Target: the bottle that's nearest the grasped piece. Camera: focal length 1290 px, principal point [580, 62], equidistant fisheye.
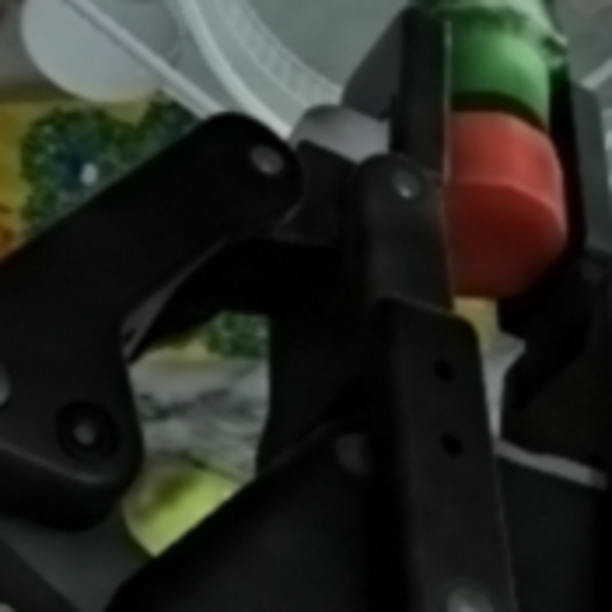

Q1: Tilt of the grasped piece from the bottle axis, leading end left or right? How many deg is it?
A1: 0°

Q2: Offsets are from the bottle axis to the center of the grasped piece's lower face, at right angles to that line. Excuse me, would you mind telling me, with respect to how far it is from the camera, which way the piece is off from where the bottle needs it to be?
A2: Too far from the camera

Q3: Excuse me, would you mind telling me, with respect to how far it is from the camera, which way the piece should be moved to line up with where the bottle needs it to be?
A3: Nearer the camera

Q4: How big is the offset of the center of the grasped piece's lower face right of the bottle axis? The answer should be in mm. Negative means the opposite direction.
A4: -0.2
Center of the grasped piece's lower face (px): [477, 171]
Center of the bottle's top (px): [478, 144]
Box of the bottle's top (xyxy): [409, 89, 548, 195]
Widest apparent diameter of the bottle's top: 140 px
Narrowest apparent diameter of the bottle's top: 106 px
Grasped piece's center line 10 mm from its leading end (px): [478, 221]
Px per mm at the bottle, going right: 6.9
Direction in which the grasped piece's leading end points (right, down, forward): [-0.07, -0.61, 0.79]
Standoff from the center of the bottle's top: 4.1 mm
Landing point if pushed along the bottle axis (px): [477, 153]
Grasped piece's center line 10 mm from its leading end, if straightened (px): [477, 220]
